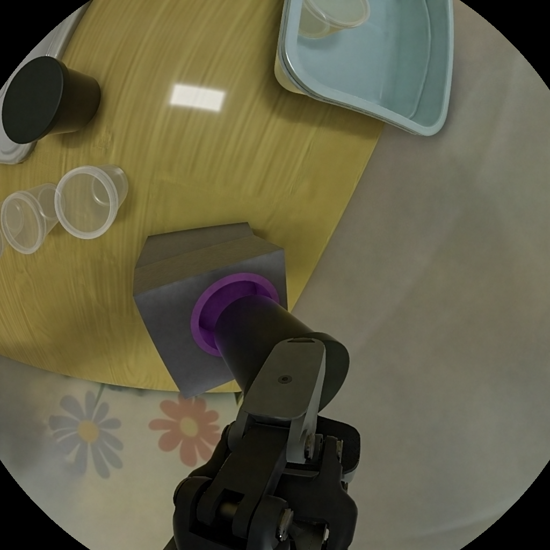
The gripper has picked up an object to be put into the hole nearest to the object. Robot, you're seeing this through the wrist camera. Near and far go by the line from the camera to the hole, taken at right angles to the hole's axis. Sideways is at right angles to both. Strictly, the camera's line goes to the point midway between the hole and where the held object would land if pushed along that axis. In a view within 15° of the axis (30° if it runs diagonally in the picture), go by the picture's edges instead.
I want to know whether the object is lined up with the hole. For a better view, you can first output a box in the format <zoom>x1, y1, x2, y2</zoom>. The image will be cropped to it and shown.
<zoom>180, 240, 320, 380</zoom>
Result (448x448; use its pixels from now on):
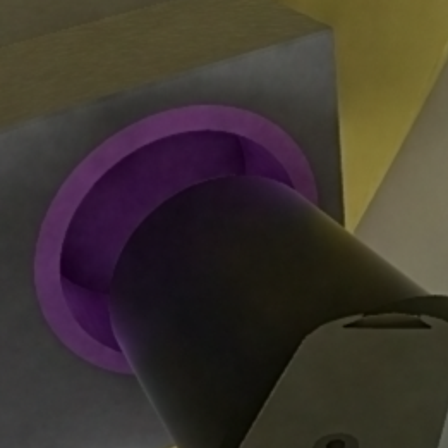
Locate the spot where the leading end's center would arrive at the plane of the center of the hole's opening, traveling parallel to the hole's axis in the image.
[207, 267]
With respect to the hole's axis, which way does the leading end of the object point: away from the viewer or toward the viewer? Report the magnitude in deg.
away, 5 deg
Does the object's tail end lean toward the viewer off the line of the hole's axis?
yes
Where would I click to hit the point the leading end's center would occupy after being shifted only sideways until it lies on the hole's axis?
[198, 266]
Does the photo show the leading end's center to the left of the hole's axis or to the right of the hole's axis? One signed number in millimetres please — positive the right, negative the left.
+1.7
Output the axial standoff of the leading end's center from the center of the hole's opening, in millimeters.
6.7 mm
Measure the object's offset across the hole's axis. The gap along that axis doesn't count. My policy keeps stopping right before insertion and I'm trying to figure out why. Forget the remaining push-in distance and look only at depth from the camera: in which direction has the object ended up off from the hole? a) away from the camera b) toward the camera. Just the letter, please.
a
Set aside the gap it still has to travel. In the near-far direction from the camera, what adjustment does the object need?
Move it nearer the camera.
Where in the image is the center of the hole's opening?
[186, 252]
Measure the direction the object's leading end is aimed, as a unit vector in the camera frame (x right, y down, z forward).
[-0.49, -0.28, 0.83]
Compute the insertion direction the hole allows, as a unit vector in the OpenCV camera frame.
[-0.52, -0.35, 0.78]
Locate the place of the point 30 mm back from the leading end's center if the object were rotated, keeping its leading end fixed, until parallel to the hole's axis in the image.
[283, 356]
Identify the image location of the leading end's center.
[219, 281]
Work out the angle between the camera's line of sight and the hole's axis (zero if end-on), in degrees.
39 deg
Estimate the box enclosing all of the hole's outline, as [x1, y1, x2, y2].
[59, 129, 298, 356]
